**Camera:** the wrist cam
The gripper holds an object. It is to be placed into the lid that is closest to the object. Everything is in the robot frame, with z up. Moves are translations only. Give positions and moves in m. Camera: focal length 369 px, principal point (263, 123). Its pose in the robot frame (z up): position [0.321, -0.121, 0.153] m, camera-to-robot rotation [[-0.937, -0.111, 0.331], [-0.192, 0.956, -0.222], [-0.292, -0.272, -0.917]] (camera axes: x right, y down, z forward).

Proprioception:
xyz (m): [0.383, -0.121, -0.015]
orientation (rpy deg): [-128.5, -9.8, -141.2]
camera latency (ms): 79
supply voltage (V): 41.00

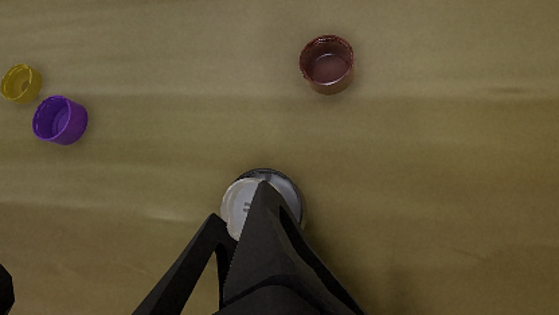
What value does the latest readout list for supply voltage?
41.00 V
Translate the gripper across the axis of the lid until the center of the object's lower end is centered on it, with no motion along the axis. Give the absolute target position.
[0.383, -0.121, -0.015]
